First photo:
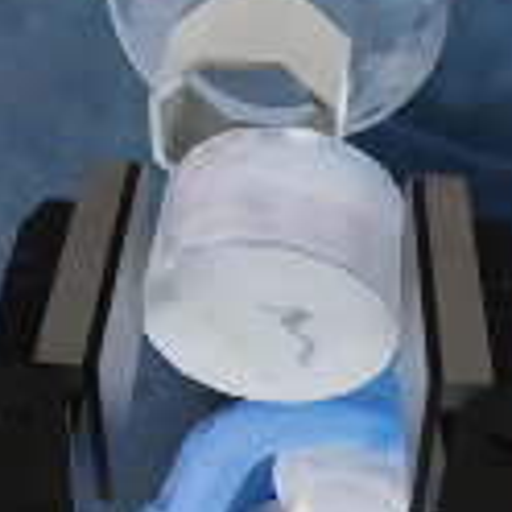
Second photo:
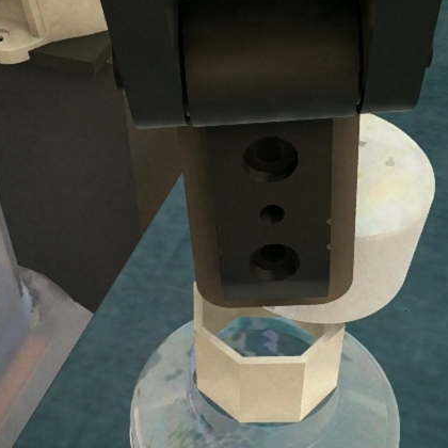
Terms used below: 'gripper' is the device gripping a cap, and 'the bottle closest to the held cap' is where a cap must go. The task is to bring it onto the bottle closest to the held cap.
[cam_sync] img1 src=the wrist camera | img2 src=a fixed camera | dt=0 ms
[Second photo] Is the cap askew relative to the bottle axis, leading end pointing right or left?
left

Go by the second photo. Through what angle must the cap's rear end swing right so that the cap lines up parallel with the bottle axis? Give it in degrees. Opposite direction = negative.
-6

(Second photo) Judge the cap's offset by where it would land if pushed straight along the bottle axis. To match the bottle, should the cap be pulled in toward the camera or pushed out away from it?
Pulled in

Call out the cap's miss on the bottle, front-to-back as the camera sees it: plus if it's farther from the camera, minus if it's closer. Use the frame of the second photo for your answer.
+8 mm

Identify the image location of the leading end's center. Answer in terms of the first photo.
(287, 208)

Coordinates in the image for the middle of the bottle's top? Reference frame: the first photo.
(241, 137)

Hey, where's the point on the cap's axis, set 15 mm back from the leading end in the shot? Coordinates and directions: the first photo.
(273, 293)

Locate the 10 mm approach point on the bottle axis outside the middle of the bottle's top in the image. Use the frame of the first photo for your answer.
(230, 184)

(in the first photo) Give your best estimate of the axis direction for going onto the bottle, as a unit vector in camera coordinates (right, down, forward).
[0.06, -0.55, 0.83]

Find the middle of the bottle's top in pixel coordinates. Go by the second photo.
(266, 303)

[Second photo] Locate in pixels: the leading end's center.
(309, 254)

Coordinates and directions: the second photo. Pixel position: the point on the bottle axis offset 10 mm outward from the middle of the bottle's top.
(267, 264)

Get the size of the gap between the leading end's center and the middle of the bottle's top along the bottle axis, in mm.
5

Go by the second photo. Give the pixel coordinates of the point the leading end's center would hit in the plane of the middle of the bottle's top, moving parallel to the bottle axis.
(308, 273)

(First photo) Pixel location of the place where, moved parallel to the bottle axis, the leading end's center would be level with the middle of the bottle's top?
(291, 185)

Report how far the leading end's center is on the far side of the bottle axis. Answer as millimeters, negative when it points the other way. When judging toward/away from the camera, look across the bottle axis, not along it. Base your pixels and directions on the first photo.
7

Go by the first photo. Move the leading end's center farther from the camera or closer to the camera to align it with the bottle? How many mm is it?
7 mm closer
